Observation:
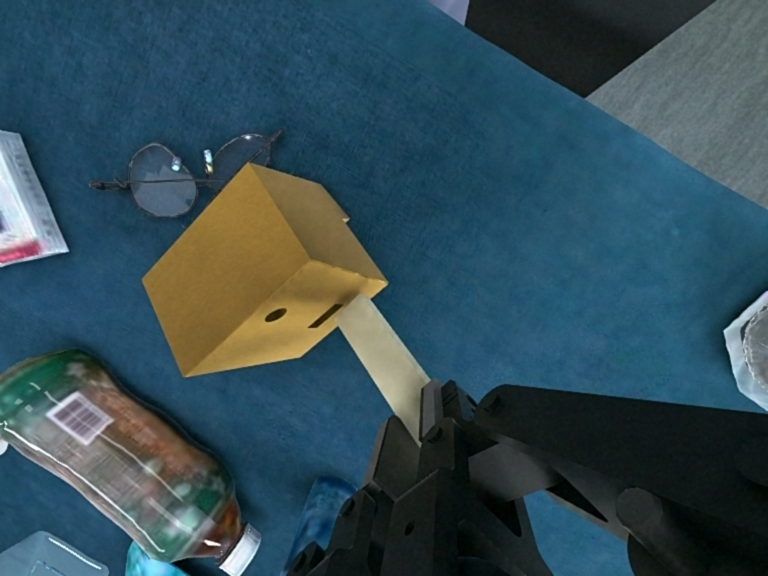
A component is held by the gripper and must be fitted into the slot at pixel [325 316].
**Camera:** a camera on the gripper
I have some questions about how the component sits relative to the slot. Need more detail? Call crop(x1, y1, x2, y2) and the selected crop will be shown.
crop(270, 240, 510, 480)
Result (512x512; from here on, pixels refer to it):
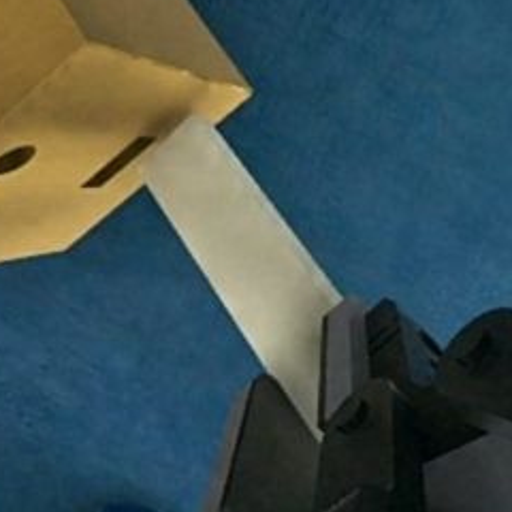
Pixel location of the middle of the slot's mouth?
(119, 162)
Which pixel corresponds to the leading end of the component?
(172, 144)
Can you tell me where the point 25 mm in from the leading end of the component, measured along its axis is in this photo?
(231, 228)
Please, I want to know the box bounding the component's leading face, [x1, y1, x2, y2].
[136, 113, 208, 172]
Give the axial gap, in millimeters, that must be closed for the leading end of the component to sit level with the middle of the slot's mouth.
5.4 mm
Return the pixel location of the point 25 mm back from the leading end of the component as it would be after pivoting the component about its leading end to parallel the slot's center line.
(231, 233)
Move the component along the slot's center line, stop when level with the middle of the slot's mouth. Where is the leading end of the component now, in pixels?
(160, 125)
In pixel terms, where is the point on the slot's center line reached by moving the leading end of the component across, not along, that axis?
(130, 181)
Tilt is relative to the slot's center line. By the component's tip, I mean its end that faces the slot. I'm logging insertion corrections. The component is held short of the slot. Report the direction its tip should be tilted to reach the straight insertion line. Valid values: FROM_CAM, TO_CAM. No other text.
TO_CAM
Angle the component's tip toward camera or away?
toward
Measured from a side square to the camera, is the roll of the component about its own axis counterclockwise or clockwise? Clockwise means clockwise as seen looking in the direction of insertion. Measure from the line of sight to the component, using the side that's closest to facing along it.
Counterclockwise
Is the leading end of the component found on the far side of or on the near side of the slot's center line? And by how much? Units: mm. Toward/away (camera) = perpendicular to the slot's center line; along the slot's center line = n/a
Near side, 6.4 mm
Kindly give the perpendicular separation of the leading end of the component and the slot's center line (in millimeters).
14.5 mm
